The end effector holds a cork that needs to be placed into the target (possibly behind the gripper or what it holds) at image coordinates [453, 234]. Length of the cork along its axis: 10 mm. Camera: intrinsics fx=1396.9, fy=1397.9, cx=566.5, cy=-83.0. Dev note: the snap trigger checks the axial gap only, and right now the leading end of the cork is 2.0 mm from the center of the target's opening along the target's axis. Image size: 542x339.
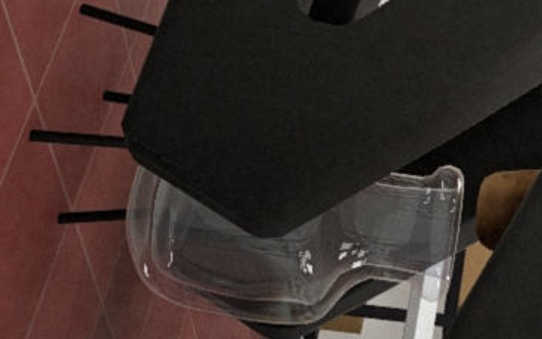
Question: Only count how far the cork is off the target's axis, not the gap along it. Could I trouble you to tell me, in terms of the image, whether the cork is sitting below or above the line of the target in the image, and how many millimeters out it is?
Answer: Above, 2 mm
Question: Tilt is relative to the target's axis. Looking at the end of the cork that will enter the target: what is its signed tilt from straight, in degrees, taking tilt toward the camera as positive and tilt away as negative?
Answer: -14°
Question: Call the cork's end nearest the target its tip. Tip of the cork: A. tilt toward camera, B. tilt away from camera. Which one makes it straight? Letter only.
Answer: A
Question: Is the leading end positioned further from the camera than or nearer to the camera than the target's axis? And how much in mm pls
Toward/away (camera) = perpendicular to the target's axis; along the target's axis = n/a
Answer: Unclear from this view: probably between 12 mm nearer and 1 mm further. A closer look or another angle would help.
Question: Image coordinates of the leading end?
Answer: [480, 208]
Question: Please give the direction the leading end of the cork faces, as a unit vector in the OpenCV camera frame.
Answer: [-0.97, -0.06, 0.22]
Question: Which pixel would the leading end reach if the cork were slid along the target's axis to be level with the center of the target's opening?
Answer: [453, 205]
